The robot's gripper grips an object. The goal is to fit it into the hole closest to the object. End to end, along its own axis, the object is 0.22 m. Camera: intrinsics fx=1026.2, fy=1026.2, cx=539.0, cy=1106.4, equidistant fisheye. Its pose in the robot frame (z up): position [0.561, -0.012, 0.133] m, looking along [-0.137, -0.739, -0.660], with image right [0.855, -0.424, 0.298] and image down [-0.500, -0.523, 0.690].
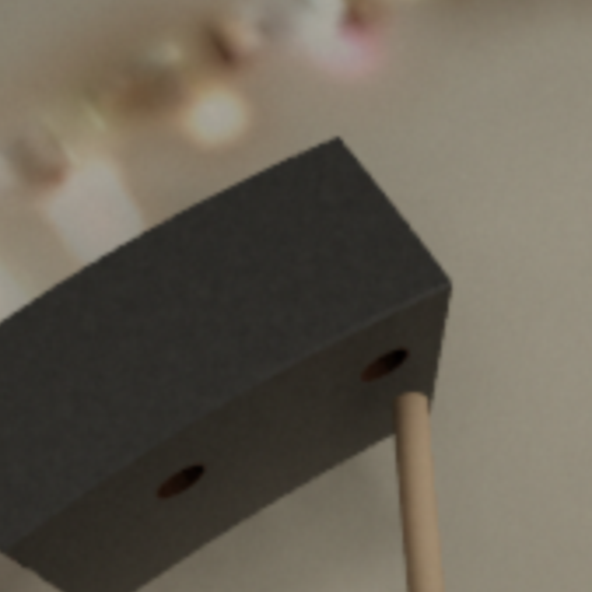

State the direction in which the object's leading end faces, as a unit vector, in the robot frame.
[0.44, 0.77, -0.45]

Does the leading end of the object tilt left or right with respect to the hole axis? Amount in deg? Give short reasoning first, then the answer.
Leading end at (409, 397)
10 mm back along its center line: (415, 475)
If it were straight, that would be at (454, 463)
The difference has a component of 38.6 px left
At about 8.83 px/mm, that's 38.6 / 8.83 = 4.4 mm
Its tail end leans asin(4.4 / 10) = 26° that way, so its leading end points right
Final answer: right, 26 degrees

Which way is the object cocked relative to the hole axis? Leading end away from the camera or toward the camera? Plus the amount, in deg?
away, 5 degrees

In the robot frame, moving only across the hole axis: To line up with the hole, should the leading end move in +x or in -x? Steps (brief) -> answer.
Move right ≈ -0.1 mm, along [0.99, 0.06, 0.10]
Move away from the camera ≈ -7.3 mm, along [0.12, -0.48, -0.87]
x: -0.1 × 0.99 + -7.3 × 0.12 = -1.0 mm
Final answer: -x

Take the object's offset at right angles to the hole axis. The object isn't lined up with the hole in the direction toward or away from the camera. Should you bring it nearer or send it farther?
Nearer

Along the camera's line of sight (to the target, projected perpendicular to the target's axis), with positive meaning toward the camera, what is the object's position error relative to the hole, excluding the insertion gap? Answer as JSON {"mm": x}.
{"mm": -7.3}

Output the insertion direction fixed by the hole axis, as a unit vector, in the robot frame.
[0.00, 0.87, -0.49]
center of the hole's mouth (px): (385, 365)
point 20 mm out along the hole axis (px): (480, 506)
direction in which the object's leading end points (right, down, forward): [-0.08, -0.94, -0.33]
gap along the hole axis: 2.5 mm
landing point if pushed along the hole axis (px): (398, 381)
